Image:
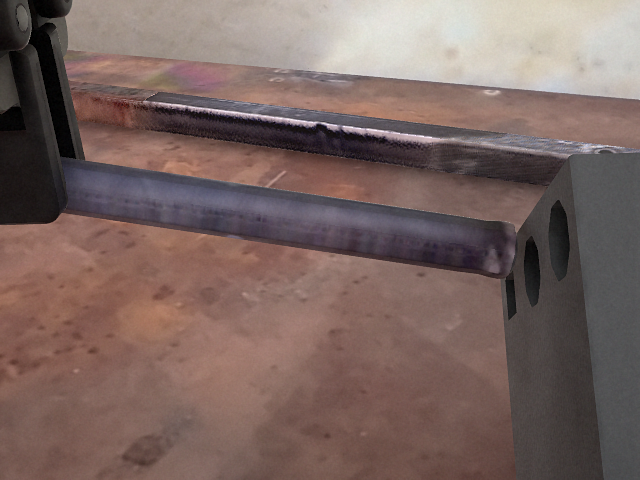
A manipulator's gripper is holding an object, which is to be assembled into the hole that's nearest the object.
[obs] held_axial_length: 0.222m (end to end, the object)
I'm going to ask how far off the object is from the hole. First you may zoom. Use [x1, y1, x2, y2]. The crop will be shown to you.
[330, 90, 630, 390]
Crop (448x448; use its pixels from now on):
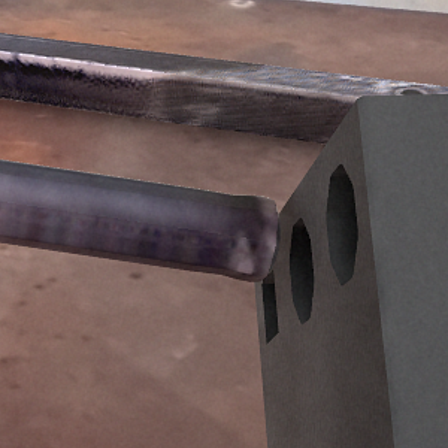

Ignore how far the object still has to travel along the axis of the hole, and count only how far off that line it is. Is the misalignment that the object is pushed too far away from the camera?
No

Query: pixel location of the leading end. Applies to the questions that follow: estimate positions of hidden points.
(273,241)

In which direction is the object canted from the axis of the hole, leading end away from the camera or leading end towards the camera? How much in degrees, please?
Away, 1 deg

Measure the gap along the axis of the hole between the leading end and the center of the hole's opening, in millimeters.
4.9 mm

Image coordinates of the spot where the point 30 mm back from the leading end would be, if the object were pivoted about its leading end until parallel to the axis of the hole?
(74,246)

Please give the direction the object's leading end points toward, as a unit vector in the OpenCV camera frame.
[0.99, 0.15, 0.00]

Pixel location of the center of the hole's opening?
(301,271)

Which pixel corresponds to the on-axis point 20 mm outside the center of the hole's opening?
(170,274)

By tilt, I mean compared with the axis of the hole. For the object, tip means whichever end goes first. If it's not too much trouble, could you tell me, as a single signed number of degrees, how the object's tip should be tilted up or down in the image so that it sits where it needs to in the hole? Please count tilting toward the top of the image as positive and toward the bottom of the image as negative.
+10°

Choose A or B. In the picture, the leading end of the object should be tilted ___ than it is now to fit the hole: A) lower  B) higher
B

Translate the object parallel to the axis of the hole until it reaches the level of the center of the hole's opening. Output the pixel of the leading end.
(306,241)

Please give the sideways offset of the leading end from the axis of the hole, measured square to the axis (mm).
6.1 mm
